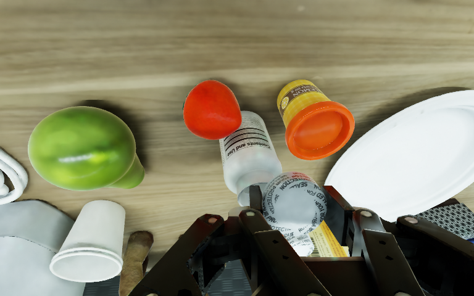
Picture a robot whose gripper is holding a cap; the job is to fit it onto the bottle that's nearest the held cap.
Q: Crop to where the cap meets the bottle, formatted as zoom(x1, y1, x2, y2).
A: zoom(230, 110, 400, 280)
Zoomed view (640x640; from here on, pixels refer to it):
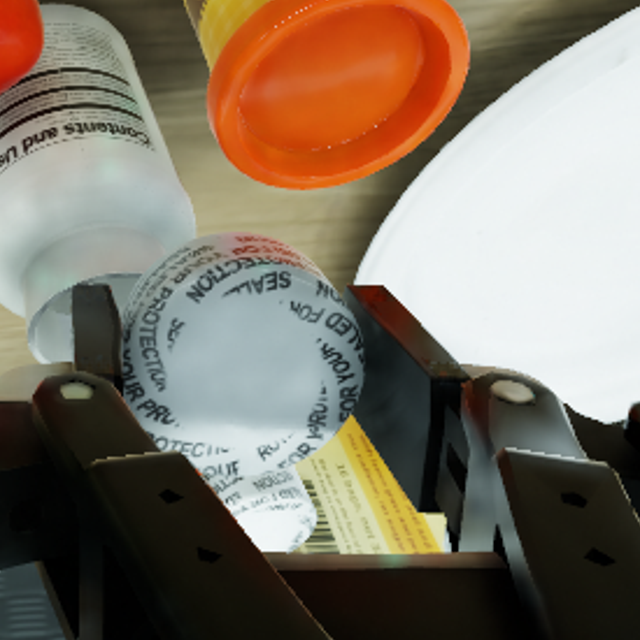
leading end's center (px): (228, 328)
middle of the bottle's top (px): (109, 328)
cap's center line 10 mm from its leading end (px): (239, 355)
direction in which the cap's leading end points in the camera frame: [0.04, -0.27, 0.96]
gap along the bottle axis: 8.8 mm
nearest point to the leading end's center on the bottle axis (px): (119, 366)
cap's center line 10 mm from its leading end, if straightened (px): (246, 374)
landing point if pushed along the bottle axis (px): (214, 290)
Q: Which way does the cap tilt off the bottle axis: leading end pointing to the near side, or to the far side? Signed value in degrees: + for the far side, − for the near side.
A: +27
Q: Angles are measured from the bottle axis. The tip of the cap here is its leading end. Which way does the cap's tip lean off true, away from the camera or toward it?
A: Away
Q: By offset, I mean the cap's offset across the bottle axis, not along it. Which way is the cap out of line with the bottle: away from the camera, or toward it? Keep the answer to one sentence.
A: It is out of line toward the camera.
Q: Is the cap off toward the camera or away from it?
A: toward
